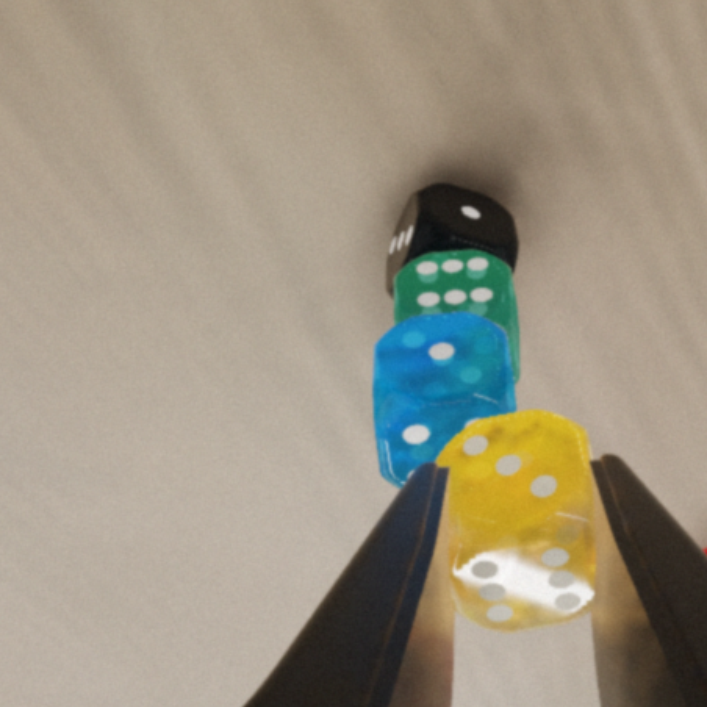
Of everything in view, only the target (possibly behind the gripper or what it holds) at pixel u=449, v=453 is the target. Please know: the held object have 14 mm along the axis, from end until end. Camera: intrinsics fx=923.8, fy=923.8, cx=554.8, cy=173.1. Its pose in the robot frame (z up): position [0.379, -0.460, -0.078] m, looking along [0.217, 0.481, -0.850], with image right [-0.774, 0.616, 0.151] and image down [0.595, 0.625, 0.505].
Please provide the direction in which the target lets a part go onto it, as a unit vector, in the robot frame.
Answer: [0.00, 0.00, -1.00]
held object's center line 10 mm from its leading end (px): (525, 545)
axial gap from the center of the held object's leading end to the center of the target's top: 2.2 mm
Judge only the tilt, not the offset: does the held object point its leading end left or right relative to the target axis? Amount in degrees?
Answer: right, 5°
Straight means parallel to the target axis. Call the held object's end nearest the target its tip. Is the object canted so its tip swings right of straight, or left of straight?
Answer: Right
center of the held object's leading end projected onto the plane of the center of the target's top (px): (519, 442)
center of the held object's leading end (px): (521, 458)
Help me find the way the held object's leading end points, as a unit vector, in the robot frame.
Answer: [-0.06, 0.06, -1.00]
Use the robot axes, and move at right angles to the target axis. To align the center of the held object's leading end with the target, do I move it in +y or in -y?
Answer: -y
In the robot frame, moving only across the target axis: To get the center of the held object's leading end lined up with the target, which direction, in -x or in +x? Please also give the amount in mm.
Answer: +x, 5.7 mm
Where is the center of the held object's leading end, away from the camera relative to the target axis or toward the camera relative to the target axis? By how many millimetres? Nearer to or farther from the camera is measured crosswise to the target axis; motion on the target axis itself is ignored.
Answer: toward, 0.1 mm
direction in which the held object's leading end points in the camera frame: [-0.06, -0.50, 0.86]
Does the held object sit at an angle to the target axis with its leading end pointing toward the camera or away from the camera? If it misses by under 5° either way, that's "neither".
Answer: neither
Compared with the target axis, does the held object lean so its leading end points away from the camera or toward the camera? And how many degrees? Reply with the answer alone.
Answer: away, 1°
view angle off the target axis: 47°
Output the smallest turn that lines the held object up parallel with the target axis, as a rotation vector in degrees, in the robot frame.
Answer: [-4, -3, 0]
